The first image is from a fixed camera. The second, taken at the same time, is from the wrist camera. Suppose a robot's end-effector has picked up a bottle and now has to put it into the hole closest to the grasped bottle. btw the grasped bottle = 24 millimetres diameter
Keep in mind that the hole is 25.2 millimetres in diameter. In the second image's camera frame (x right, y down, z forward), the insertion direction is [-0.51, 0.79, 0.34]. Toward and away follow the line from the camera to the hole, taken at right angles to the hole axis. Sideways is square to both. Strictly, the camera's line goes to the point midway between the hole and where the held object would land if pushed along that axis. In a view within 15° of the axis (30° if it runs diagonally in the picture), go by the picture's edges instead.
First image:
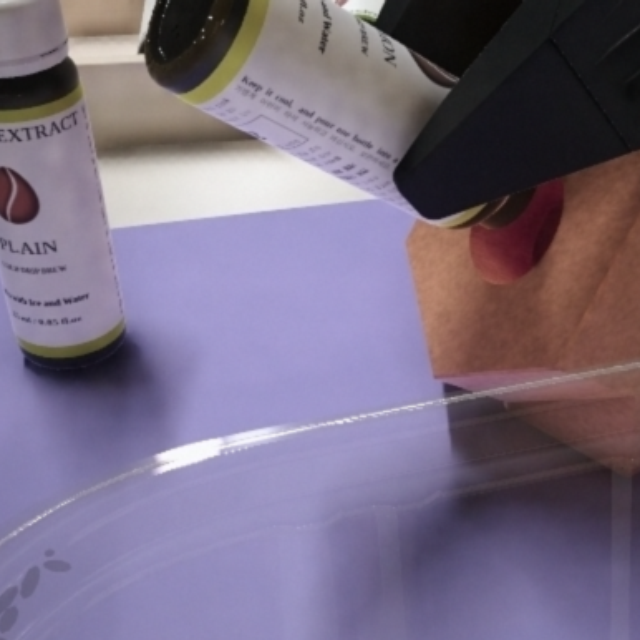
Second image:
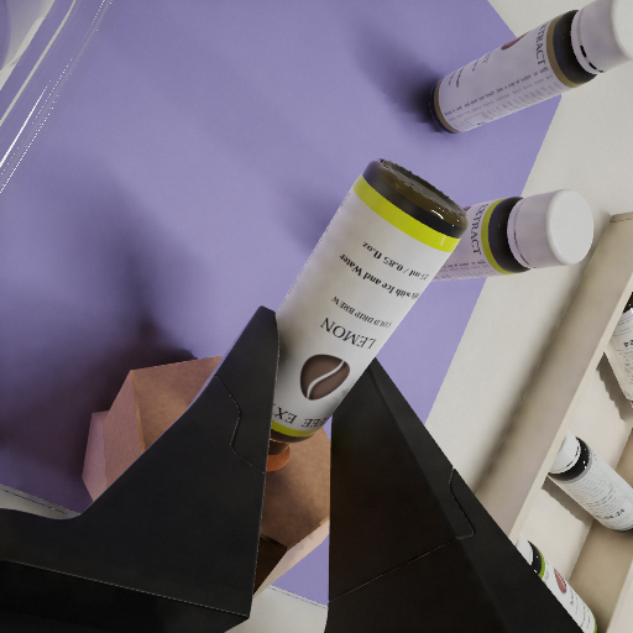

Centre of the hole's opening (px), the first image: [515, 218]
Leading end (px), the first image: [505, 187]
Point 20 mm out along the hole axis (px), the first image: [431, 182]
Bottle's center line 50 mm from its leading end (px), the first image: [289, 68]
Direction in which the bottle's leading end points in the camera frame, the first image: [0.73, 0.29, 0.62]
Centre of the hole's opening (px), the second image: [248, 433]
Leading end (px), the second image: [260, 429]
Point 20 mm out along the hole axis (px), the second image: [285, 376]
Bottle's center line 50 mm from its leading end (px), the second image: [368, 269]
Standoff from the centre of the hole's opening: 5.9 mm
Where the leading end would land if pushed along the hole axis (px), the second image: [249, 446]
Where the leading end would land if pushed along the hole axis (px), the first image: [529, 197]
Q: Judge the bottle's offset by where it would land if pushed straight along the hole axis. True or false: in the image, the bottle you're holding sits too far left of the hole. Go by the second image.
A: False
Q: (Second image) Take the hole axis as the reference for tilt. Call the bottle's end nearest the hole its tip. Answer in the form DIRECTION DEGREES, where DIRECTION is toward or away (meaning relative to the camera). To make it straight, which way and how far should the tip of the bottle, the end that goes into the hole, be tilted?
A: toward 5
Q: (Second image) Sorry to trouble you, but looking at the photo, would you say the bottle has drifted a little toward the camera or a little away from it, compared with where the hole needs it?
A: toward
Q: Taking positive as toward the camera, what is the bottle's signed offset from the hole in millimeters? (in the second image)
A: +4.2 mm
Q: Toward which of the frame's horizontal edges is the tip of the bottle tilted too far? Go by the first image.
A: Toward the bottom edge
